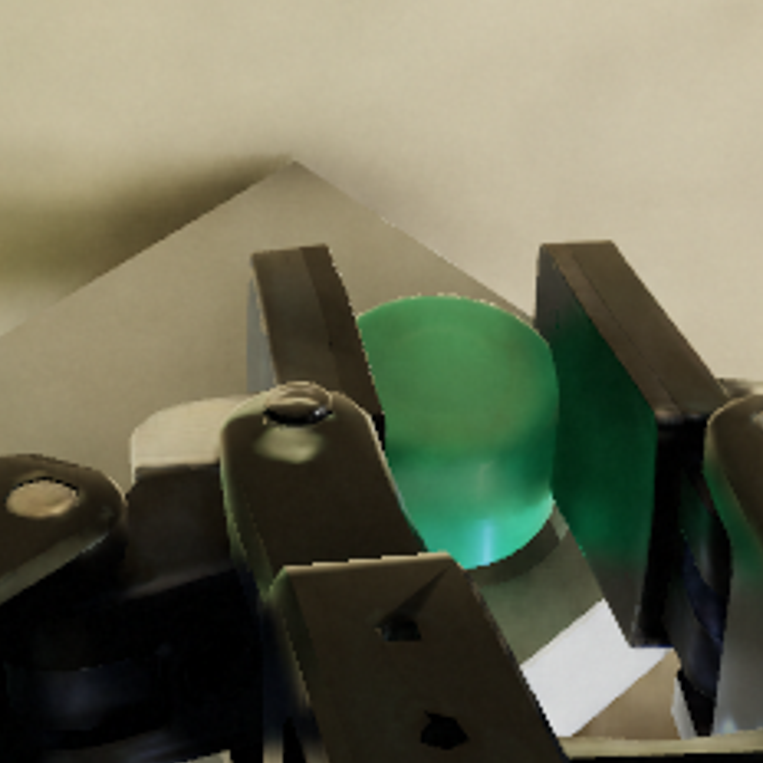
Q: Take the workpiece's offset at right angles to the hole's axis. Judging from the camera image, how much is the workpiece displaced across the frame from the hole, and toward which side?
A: 1.9 mm toward the left
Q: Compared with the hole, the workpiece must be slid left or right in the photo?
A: Right
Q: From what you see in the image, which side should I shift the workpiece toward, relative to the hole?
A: The right
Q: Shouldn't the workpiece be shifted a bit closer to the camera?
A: No
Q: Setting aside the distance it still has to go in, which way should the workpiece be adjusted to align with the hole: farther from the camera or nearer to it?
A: Farther
